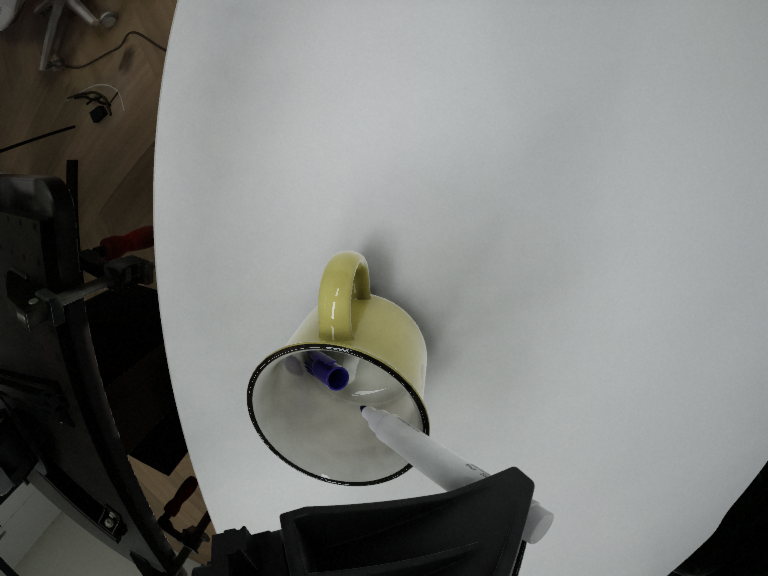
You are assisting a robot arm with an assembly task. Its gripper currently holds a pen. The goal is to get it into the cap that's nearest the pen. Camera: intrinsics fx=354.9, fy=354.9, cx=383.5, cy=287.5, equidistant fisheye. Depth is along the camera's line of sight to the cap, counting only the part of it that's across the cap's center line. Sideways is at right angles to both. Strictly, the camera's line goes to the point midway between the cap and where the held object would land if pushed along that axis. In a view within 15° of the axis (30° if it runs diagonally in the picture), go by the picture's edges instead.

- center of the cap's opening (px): (338, 379)
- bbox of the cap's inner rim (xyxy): [328, 368, 347, 388]
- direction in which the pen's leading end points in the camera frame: [-0.53, -0.09, 0.85]
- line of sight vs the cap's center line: 33°
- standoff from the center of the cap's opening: 26.5 mm
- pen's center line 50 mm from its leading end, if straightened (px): (416, 444)
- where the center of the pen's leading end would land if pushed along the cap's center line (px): (339, 391)
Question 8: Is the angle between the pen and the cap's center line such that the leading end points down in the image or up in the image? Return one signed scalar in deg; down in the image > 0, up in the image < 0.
-1
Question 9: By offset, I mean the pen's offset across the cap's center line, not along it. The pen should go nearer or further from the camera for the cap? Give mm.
Nearer, 6.3 mm.
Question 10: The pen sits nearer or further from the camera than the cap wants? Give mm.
Further, 6.3 mm.
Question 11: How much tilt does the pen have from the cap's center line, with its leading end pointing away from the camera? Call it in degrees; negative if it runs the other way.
1
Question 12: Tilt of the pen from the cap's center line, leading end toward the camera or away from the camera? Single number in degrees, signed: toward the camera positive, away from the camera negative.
-1
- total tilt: 2°
